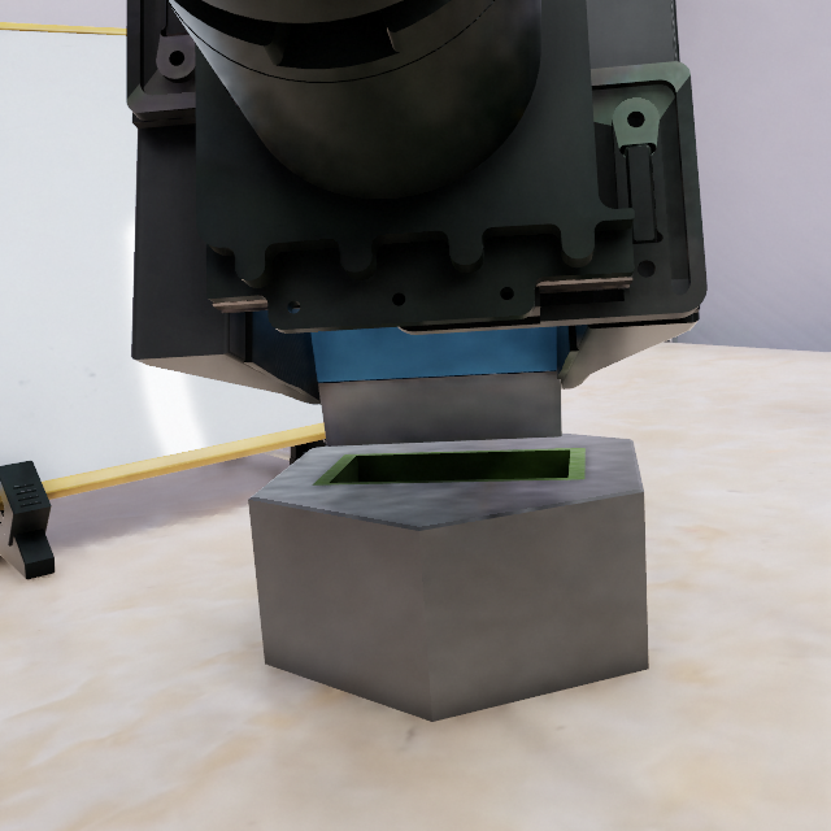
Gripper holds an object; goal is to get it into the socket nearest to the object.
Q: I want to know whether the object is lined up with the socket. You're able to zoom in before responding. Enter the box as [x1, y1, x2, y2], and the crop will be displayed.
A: [280, 200, 670, 590]
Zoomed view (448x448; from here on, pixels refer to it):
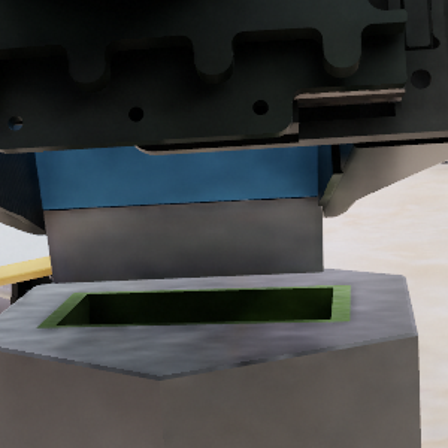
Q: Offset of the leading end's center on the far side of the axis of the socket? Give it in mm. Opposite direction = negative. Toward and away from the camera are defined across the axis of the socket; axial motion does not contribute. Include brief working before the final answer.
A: Leading end at x=190, y=249, socket at x=199, y=305
Gap along the axis ≈ 13.4 mm
Pushed straight in, it lands at x=193, y=301
Its miss has a component of 4.3 px to the far side
Scale that way ≈ 0.94 px/mm
Offset = 4.3 / 0.94 = 4.6 mm
Answer: 4.6
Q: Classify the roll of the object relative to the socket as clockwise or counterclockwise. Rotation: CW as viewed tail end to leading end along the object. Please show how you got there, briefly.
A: Across its leading end, its midline runs from x=63, y=254 to x=320, y=243
Matched to the socket, that would run from x=65, y=250 to x=320, y=247
So it's rolled about 4° counterclockwise
Answer: Counterclockwise
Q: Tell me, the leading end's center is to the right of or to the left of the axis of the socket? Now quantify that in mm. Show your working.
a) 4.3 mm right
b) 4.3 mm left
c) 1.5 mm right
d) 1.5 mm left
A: Leading end at x=190, y=249, socket at x=199, y=305
Gap along the axis ≈ 13.4 mm
Pushed straight in, it lands at x=193, y=301
Its miss has a component of 5.9 px left
Scale that way ≈ 4.05 px/mm
Offset = 5.9 / 4.05 = 1.5 mm
Answer: d
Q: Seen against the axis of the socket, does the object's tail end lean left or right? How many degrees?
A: Left, 1 degree
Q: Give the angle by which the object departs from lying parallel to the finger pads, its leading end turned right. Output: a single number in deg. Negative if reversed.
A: -1
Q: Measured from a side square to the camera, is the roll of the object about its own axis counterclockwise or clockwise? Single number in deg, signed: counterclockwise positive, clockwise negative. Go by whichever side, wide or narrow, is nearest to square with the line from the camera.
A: -5
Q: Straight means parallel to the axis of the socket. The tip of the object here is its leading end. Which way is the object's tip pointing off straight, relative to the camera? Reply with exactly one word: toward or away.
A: away
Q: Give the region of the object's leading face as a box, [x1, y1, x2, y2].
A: [53, 216, 324, 284]
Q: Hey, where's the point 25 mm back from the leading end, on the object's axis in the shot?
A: x=182, y=154
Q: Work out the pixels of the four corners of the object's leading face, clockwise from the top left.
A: x=72, y=227, x=316, y=216, x=324, y=273, x=53, y=284
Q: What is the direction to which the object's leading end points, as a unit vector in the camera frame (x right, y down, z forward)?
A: [0.09, 0.90, 0.43]
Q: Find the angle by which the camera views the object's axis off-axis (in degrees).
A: 64 degrees
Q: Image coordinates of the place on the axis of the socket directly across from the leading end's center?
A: x=196, y=252
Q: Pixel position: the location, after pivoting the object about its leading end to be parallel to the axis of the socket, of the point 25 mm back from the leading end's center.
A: x=183, y=147
